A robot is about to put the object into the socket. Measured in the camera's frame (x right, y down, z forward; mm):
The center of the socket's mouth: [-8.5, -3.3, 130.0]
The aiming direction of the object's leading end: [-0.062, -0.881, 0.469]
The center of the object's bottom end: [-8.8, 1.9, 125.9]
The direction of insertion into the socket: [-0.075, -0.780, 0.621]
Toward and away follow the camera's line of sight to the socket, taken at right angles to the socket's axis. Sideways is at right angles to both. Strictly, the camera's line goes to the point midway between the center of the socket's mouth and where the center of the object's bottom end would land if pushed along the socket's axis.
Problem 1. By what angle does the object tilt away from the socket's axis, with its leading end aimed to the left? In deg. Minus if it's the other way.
-0.4

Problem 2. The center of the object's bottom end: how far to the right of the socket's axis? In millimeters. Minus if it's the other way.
-1

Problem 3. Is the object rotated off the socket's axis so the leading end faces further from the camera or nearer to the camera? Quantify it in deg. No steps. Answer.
nearer, 10.5 deg
